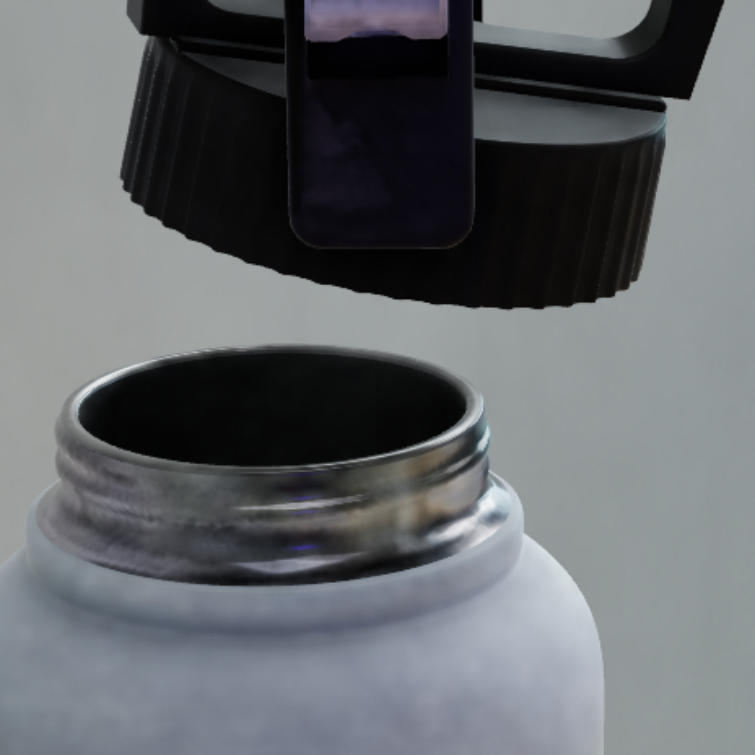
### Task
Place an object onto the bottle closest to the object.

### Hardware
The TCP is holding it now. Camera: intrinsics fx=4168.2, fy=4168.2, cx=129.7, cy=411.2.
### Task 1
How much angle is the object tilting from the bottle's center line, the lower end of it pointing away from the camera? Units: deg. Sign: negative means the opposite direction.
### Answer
1.1
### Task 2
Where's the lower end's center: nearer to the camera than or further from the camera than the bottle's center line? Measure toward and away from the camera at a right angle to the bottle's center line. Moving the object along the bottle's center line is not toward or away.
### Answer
nearer
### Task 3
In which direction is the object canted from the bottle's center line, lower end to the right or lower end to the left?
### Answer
left
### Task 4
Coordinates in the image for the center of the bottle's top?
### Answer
[271, 402]
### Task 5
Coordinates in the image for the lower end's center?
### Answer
[379, 221]
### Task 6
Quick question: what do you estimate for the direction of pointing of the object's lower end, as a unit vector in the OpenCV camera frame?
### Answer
[-0.17, 0.93, 0.32]
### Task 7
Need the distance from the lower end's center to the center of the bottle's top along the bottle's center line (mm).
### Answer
28.8 mm
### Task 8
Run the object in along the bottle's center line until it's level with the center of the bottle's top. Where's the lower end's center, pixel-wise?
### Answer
[381, 432]
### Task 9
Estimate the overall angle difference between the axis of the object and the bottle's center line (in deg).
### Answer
11.3 deg
